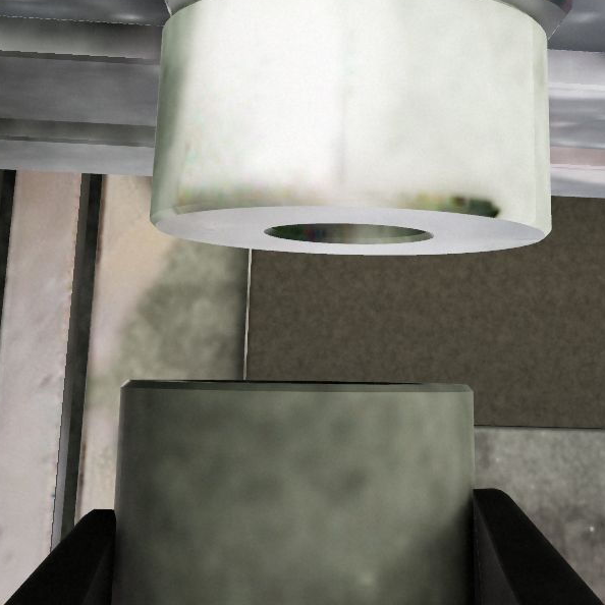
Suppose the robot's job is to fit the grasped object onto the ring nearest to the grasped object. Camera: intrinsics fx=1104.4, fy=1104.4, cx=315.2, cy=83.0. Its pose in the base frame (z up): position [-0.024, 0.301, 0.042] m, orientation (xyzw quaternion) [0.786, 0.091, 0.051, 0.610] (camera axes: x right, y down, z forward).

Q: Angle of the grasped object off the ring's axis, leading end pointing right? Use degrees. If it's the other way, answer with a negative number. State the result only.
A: -1
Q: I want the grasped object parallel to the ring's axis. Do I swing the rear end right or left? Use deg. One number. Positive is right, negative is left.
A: -1
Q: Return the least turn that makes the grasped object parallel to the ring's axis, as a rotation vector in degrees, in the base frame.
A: [0, -1, 0]
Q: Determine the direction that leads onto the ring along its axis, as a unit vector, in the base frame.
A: [0.00, 0.00, -1.00]
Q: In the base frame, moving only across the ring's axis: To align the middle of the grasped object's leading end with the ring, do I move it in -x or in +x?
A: +x
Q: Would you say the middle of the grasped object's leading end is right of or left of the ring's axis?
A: left
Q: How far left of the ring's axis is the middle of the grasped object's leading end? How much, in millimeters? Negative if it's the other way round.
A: 5
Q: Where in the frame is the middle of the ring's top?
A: x=348, y=234
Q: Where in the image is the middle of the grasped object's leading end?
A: x=297, y=382
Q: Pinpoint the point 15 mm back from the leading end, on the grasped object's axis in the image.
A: x=294, y=546
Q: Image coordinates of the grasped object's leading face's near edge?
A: x=293, y=384
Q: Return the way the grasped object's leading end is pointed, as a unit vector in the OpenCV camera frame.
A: [0.01, -0.97, 0.25]
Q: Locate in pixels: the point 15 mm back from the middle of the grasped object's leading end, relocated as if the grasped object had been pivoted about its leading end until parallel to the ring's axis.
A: x=292, y=546
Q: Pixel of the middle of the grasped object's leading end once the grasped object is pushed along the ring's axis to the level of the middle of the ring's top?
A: x=302, y=233
